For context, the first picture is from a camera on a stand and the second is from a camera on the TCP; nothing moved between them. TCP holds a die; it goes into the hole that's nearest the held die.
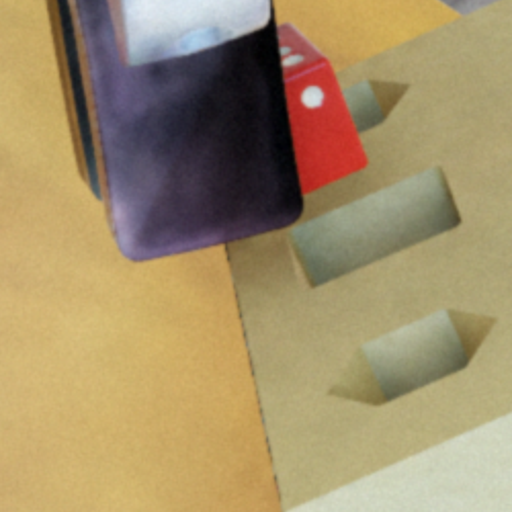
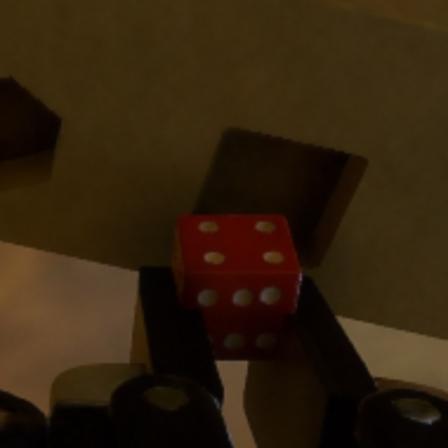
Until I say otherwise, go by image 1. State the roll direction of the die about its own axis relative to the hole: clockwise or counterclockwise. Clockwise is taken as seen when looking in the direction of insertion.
Counterclockwise
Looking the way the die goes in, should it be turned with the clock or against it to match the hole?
With it
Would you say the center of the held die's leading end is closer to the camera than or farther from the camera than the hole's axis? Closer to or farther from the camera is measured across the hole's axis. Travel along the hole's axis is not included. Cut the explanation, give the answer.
Farther
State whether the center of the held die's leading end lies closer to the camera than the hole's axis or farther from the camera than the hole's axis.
Farther
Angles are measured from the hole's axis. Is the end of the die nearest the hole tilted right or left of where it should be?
left
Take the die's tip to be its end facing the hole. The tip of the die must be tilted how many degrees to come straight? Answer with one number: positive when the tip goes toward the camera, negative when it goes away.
+5°
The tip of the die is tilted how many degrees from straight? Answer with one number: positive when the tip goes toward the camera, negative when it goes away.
-5°
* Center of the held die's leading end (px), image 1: (295, 171)
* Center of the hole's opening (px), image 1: (372, 227)
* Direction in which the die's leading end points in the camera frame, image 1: [0.29, 0.82, 0.49]
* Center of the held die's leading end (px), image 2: (225, 257)
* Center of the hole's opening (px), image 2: (273, 200)
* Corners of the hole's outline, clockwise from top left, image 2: (222, 124), (370, 158), (320, 271), (182, 240)
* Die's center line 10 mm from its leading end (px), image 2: (235, 298)
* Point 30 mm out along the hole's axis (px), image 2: (288, 338)
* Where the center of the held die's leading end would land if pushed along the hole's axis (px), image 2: (223, 223)
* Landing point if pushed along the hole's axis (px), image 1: (323, 230)
